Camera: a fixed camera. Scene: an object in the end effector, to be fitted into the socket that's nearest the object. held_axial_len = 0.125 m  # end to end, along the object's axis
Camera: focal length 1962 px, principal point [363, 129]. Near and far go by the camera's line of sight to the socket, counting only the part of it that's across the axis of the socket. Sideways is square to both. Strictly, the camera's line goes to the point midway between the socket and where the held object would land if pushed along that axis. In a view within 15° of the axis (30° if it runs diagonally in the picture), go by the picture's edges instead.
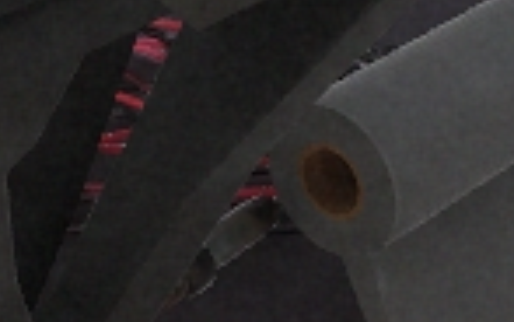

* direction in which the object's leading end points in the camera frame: [0.63, -0.44, 0.64]
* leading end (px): [271, 206]

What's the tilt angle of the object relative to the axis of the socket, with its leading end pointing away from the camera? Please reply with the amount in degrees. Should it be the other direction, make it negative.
-4
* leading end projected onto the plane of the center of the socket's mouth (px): [274, 205]
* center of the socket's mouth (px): [330, 181]
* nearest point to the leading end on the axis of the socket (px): [327, 183]

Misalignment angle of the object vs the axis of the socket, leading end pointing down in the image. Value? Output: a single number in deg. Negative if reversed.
-4

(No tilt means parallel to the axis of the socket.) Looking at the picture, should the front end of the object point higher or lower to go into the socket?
lower

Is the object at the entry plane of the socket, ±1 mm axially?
yes
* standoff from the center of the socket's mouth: 0.4 mm
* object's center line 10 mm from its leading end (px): [206, 252]

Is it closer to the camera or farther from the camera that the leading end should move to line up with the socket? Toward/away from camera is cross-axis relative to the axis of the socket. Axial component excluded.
closer
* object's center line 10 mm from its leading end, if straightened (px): [206, 245]
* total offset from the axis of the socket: 9.4 mm
